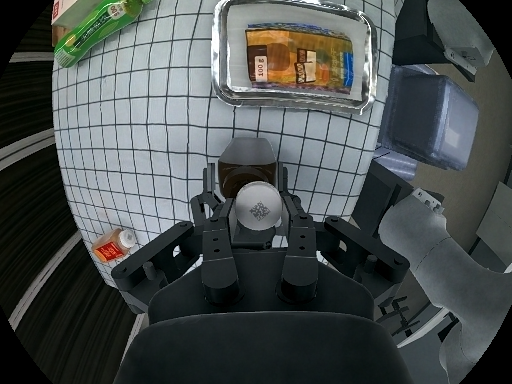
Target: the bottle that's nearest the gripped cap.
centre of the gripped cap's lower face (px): x=258, y=203
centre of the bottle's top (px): x=246, y=198
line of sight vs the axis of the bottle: 29 degrees
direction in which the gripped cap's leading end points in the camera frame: [0.01, -0.26, 0.97]
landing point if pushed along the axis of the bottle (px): x=258, y=198
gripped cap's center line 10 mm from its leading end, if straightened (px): x=259, y=210
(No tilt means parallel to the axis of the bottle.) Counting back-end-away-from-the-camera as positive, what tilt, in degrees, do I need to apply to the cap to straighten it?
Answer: 12 degrees
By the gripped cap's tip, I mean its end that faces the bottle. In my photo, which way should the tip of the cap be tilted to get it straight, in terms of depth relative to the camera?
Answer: Toward the camera
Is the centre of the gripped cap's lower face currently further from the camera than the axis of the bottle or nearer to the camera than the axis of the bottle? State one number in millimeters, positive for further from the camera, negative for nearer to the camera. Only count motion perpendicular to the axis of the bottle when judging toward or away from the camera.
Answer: 0
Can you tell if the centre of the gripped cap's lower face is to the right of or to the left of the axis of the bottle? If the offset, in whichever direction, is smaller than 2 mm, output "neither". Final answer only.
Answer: right
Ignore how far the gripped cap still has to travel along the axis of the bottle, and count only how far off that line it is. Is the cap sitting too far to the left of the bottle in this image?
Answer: No
